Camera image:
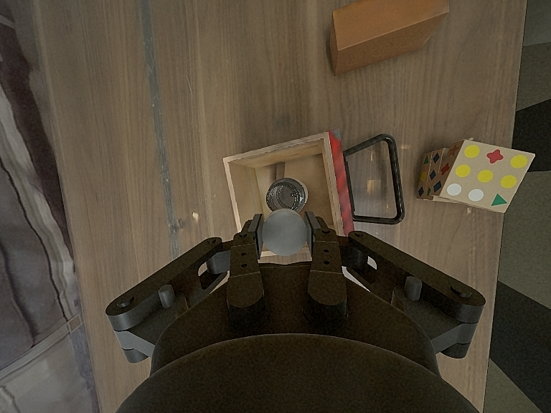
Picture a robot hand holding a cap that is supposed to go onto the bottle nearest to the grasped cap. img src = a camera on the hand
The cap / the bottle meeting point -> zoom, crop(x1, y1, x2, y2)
crop(210, 130, 360, 280)
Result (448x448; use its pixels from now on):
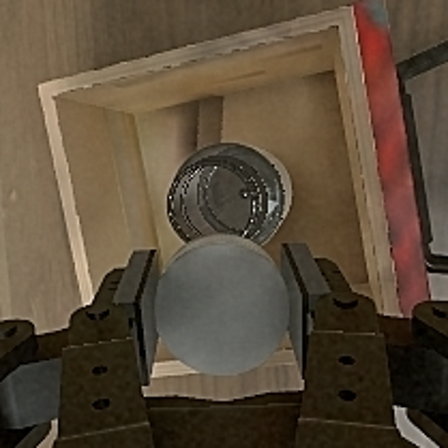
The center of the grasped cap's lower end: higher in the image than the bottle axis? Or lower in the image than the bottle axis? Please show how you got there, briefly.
Leading end at (220, 293), bottle at (210, 206)
Gap along the axis ≈ 30.9 mm
Pushed straight on, it lands at (237, 273)
Its miss has a component of 65.7 px toward the bottom of the picture
Scale that way ≈ 2.81 px/mm
Offset = 65.7 / 2.81 = 23.4 mm
So: Lower
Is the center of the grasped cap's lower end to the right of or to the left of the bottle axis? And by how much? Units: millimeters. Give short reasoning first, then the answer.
Leading end at (220, 293), bottle at (210, 206)
Gap along the axis ≈ 30.9 mm
Pushed straight on, it lands at (237, 273)
Its miss has a component of 27.7 px right
Scale that way ≈ 2.81 px/mm
Offset = 27.7 / 2.81 = 9.9 mm
So: 9.9 mm right
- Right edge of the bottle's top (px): (257, 207)
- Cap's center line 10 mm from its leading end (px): (221, 302)
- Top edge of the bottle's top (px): (210, 159)
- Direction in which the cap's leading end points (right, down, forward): [0.04, -0.12, 0.99]
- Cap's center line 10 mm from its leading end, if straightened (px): (214, 302)
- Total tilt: 11°
